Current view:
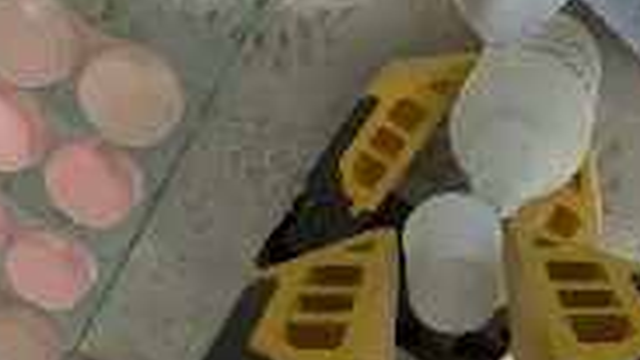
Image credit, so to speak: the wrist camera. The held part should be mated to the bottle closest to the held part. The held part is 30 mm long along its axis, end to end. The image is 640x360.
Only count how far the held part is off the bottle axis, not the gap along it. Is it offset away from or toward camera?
Away
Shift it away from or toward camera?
Toward
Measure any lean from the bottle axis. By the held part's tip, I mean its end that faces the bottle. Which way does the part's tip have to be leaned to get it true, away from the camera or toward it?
Toward
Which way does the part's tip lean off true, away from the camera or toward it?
Away
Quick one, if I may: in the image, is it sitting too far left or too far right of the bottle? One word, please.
left
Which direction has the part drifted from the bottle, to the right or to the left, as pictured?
It has drifted to the left.
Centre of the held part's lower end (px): [452, 238]
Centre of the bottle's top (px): [492, 209]
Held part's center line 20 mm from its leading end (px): [453, 275]
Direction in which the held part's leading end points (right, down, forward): [-0.03, -0.48, 0.88]
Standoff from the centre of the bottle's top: 14 mm
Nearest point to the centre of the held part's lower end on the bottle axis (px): [484, 235]
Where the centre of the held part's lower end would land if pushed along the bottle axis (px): [462, 212]
